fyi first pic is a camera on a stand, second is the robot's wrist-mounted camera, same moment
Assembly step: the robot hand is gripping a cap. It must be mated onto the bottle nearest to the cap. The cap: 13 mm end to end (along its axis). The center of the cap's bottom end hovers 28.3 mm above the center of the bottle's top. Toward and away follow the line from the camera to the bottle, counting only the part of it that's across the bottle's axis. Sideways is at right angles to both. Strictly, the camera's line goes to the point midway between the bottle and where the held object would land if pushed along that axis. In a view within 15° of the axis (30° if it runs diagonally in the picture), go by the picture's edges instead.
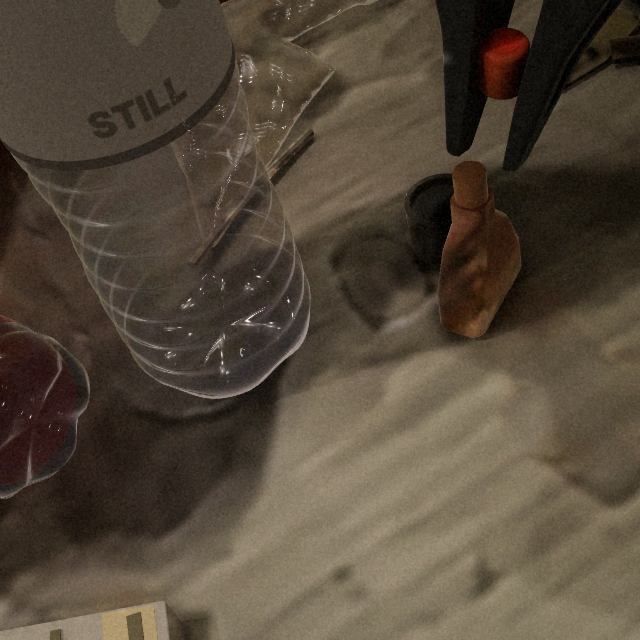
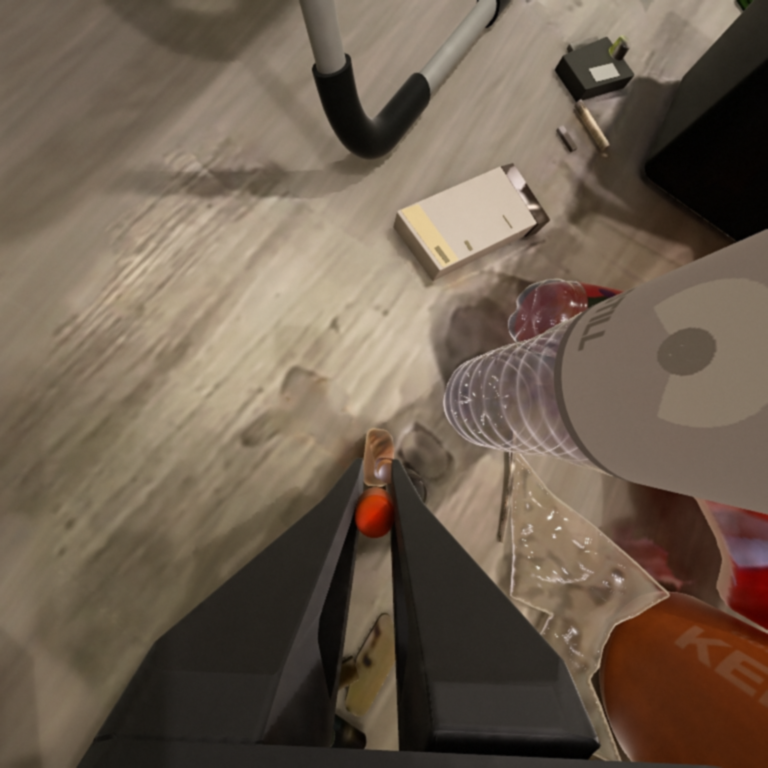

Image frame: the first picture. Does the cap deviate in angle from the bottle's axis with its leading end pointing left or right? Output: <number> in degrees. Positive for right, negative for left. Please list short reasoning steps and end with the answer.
Leading end at (502, 83)
10 mm back along its center line: (504, 53)
If it were straight, that would be at (500, 50)
The difference has a component of 3.7 px right
At about 4.25 px/mm, that's 3.7 / 4.25 = 0.9 mm
Its rear end leans asin(0.9 / 10) = 5° that way, so its leading end points left
=> -5
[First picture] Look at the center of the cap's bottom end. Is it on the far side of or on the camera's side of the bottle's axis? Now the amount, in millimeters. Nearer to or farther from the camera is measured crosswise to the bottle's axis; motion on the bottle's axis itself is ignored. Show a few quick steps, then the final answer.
The first picture: leading end at (502, 83), bottle at (469, 172)
The second picture: leading end at (375, 505), bottle at (388, 473)
Let g be the gap along the axis, d the offset away from the first picture's camera, and s the offset to the right in the first picture
s ≈ 10.4 mm
In the first picture it looks 20.8 mm out along the axis: 0.72 g + 0.69 d - 0.02 s = 20.8
In the second picture it looks 5.6 mm out along the axis: 0.27 g + 0.93 d - 0.26 s = 5.6
Solving: g = 28.6 mm, d = 0.6 mm
=> far side, 0.6 mm
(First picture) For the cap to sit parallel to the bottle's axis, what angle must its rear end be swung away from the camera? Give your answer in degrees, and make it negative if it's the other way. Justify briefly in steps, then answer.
If it were straight, the cap would be seen about 51° from end-on
It's seen about 44° from end-on
Its rear end leans 51 - 44 = 7° towards the camera, so its leading end points away from the camera
=> 7
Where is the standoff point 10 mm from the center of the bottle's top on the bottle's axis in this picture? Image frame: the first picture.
(466, 145)
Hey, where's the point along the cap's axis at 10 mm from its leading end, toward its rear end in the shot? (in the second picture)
(374, 514)
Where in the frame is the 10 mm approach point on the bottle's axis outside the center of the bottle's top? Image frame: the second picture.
(392, 478)
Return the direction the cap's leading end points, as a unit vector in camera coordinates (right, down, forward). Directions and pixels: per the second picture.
[-0.02, 0.21, 0.98]
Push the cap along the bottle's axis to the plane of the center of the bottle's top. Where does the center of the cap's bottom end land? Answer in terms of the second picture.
(368, 483)
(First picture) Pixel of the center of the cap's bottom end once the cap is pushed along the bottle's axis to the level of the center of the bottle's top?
(507, 166)
